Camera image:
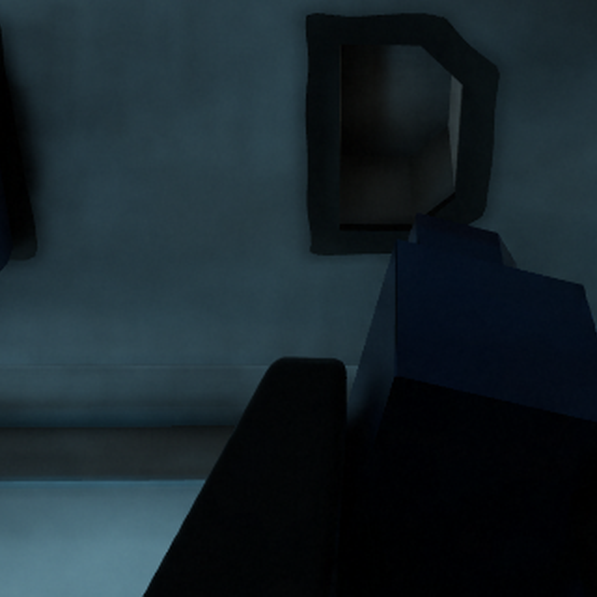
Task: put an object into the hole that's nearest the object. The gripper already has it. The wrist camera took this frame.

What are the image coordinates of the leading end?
[438, 332]
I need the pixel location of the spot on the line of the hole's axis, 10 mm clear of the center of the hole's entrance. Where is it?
[403, 214]
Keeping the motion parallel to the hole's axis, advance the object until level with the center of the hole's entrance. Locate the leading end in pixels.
[424, 143]
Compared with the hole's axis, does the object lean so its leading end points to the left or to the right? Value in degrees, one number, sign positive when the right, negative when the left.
1
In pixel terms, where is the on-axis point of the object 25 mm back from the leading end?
[451, 554]
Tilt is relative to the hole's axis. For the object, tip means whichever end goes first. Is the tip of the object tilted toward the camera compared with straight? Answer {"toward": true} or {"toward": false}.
{"toward": false}
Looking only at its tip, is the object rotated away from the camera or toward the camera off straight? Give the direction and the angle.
Away from the camera, 14°
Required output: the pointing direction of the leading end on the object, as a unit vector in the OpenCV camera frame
[-0.05, -0.39, 0.92]
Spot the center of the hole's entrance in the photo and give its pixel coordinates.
[399, 143]
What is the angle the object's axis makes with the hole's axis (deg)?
14°
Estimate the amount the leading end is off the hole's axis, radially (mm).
2.1 mm
